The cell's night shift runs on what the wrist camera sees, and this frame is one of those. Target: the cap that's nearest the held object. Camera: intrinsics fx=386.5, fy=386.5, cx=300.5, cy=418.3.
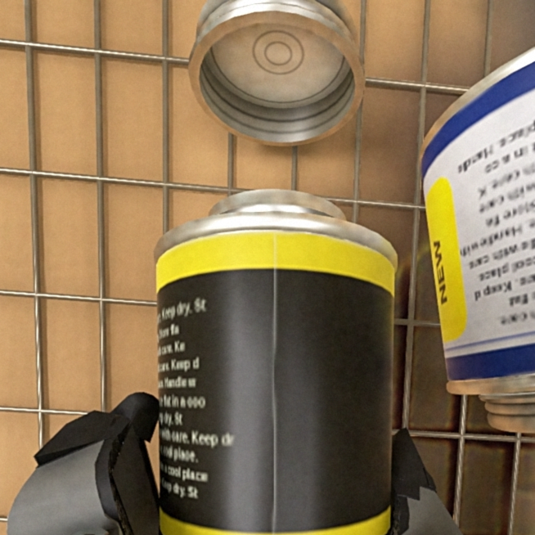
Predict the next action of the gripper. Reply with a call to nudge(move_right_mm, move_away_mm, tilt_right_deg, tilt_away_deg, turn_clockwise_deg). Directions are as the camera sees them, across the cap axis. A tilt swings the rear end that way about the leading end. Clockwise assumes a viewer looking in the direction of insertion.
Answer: nudge(-0.2, 0.1, 0, 2, 0)

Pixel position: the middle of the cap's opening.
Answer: (278, 93)

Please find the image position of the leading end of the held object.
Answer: (277, 226)

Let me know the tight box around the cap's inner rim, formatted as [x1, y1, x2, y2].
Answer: [198, 21, 355, 142]

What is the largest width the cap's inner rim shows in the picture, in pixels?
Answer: 157 px

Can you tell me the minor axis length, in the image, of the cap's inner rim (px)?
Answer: 119 px

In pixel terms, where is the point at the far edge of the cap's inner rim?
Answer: (277, 142)

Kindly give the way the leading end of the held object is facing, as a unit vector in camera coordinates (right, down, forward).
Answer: [0.00, -1.00, -0.05]

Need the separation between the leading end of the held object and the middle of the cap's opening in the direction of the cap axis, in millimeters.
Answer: 36 mm

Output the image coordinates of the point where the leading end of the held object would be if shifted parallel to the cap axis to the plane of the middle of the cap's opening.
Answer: (278, 93)

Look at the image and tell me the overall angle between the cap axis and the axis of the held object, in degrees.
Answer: 2°
